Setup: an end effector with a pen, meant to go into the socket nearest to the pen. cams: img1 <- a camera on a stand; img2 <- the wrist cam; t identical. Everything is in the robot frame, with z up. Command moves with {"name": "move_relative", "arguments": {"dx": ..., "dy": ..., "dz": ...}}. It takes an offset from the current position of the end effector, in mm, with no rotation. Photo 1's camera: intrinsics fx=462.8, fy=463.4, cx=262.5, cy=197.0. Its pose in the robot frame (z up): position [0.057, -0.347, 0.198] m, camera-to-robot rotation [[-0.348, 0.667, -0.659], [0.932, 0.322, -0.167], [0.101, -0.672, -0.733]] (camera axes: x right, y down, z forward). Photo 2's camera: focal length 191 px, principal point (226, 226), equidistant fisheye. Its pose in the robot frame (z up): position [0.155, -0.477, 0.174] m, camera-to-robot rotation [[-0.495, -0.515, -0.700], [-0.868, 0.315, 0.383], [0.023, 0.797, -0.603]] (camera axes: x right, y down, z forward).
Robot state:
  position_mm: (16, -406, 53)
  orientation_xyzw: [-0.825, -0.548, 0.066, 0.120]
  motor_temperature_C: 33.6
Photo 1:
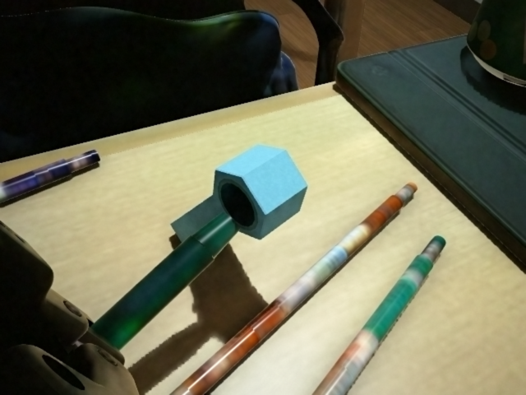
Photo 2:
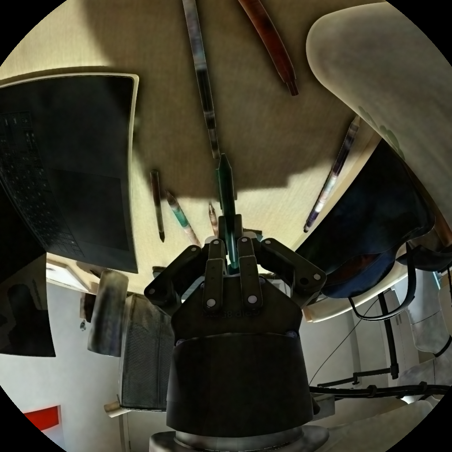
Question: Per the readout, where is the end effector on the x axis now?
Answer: 16 mm
